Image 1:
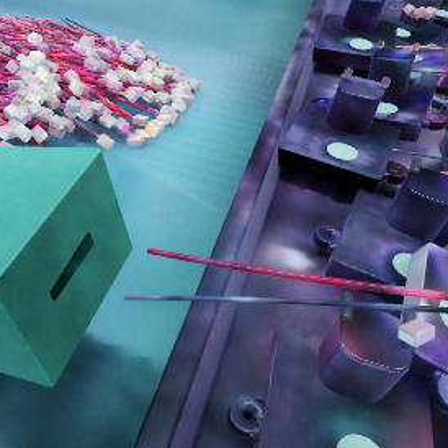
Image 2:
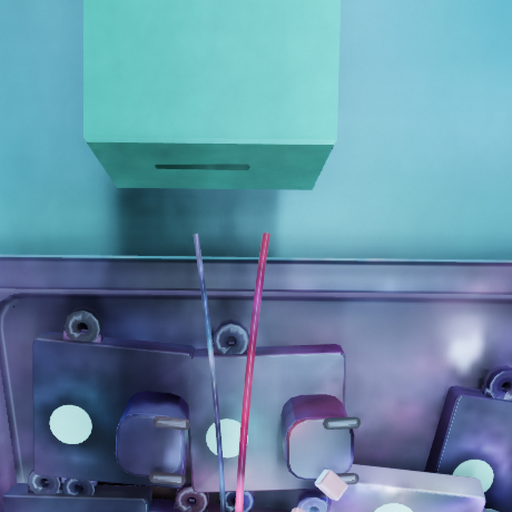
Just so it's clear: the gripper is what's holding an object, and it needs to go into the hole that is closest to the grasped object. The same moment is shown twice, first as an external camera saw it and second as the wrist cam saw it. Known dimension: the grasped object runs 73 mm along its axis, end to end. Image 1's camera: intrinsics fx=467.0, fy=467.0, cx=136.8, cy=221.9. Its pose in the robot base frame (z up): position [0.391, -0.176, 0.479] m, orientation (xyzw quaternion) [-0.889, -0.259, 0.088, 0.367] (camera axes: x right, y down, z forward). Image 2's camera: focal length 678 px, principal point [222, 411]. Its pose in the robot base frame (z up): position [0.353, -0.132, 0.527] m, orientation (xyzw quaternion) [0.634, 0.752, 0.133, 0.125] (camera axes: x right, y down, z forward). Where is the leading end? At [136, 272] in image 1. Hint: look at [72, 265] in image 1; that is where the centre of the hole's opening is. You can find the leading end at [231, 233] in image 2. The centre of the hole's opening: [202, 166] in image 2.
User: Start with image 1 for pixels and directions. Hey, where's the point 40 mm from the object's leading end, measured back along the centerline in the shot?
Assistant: [390, 299]

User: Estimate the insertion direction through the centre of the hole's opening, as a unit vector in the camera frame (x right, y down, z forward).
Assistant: [-0.89, -0.09, 0.44]

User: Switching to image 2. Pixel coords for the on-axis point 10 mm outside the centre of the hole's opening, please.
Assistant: [201, 232]

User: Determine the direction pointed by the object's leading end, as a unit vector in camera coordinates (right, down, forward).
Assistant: [0.01, -1.00, -0.03]

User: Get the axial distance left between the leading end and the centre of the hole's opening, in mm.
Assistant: 9.1 mm

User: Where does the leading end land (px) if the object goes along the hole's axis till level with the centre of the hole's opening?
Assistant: [232, 175]

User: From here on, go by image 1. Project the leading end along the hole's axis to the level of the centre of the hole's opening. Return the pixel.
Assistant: [93, 266]

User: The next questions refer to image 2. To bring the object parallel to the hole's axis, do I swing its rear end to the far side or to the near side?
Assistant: far side

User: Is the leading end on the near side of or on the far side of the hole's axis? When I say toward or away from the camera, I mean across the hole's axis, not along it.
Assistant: far side
